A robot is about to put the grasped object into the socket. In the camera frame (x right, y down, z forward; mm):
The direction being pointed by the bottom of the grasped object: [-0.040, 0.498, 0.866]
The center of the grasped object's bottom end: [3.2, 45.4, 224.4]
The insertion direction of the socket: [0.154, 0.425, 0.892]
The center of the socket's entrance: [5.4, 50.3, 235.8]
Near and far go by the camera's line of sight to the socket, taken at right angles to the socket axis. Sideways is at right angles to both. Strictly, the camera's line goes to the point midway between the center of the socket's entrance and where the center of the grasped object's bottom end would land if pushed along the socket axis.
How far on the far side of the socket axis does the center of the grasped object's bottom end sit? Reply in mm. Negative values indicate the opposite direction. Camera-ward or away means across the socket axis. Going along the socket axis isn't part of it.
-0.3
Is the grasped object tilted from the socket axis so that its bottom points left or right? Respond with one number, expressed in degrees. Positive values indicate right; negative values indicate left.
-11.9
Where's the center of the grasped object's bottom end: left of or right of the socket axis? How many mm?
Left, 0.5 mm
